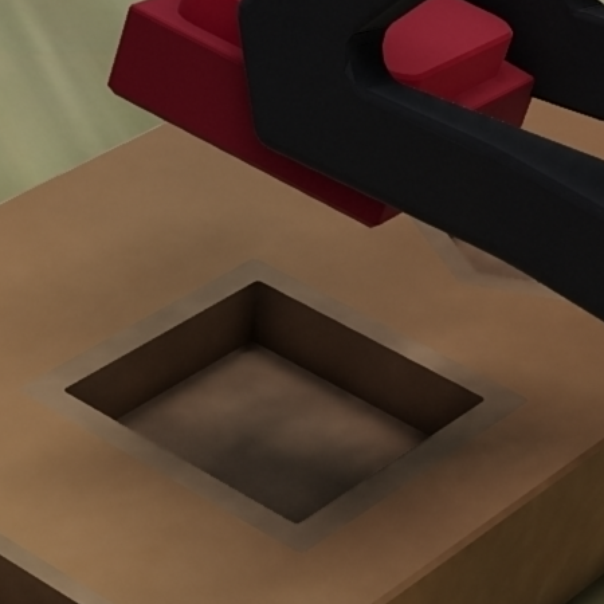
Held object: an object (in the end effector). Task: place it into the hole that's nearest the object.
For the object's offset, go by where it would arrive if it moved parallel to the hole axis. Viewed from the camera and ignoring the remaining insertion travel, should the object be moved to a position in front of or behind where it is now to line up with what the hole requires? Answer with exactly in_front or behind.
behind
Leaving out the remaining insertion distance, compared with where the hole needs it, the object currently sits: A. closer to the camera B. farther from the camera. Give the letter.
A
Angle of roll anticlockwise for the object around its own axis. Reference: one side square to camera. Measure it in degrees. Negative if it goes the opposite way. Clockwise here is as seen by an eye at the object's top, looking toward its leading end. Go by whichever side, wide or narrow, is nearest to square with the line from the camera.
-22
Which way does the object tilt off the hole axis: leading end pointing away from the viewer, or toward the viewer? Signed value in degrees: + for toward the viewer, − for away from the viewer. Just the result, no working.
6
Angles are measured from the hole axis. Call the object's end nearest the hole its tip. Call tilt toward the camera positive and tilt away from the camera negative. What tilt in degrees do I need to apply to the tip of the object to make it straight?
-6°
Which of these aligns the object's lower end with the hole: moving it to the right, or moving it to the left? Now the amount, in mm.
Left, 0.8 mm
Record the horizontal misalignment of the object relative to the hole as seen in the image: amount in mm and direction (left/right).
0.8 mm right
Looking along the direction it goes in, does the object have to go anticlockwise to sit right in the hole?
No
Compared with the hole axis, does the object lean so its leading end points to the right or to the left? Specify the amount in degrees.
Left, 11°
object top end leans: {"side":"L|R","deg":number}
{"side":"R","deg":11}
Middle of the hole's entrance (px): (276, 394)
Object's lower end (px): (313, 125)
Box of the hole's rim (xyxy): [62, 279, 486, 524]
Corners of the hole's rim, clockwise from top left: (62, 390), (257, 279), (486, 399), (296, 524)
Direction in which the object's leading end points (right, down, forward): [-0.28, 0.82, 0.50]
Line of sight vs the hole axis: 56°
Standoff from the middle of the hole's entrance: 35.3 mm
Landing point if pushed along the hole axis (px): (281, 410)
